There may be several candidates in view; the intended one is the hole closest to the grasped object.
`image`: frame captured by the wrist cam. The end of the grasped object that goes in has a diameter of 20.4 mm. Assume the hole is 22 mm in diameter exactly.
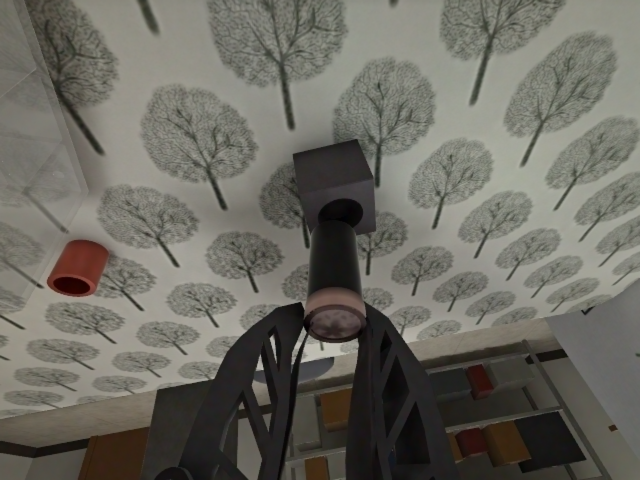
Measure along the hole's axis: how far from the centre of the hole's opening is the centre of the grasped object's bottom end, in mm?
14 mm
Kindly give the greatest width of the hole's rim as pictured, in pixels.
46
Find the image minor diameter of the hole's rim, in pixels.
33
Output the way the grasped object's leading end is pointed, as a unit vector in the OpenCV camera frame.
[0.02, -0.63, 0.77]
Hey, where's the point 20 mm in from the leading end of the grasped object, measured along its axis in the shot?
(334, 270)
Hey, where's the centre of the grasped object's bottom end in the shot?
(333, 238)
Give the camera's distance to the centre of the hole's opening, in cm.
14.9 cm
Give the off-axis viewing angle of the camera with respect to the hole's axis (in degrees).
45.0
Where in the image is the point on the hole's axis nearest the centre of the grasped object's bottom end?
(346, 236)
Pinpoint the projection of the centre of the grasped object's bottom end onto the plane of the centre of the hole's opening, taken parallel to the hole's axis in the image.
(328, 217)
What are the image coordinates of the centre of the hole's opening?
(340, 216)
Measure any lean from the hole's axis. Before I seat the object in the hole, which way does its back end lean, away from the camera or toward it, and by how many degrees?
Toward the camera, by 10.4 degrees.
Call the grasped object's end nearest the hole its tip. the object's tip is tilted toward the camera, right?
no
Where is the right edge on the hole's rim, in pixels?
(363, 210)
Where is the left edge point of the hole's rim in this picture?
(318, 222)
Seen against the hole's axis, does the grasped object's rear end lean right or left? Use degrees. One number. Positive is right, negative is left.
-7.2
